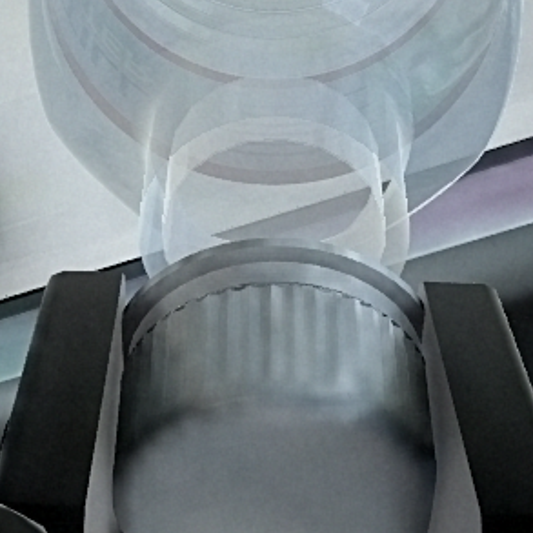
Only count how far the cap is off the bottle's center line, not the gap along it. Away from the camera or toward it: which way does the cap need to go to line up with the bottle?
away
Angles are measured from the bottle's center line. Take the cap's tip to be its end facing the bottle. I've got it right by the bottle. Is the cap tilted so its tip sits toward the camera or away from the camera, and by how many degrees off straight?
Tip toward the camera, 8°
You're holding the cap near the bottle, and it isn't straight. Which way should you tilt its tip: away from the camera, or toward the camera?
away
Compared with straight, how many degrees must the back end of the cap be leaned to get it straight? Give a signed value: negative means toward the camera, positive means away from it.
-8°
